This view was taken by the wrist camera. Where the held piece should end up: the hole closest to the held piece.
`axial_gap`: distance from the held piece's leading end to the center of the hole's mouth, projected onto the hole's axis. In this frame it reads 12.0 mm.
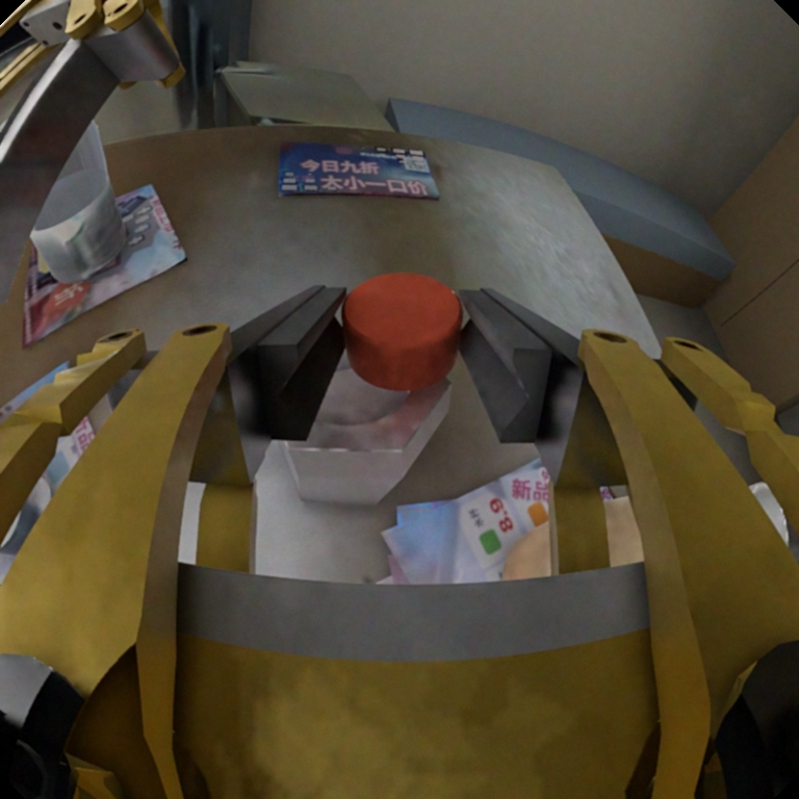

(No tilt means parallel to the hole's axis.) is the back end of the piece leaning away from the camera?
no

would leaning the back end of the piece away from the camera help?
yes

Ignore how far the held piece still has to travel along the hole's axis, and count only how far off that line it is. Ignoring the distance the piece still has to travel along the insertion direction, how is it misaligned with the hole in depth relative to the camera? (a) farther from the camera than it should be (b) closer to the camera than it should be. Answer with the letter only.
a

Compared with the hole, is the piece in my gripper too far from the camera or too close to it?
It's too far from the camera.
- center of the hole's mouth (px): (353, 381)
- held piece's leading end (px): (402, 347)
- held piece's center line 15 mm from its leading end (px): (402, 315)
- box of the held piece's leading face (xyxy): [346, 312, 457, 391]
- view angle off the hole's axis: 48°
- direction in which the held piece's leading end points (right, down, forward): [0.00, 0.61, 0.79]
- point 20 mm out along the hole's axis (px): (347, 338)
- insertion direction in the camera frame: [0.00, 0.70, 0.71]
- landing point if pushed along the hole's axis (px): (402, 372)
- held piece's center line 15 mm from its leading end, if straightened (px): (402, 312)
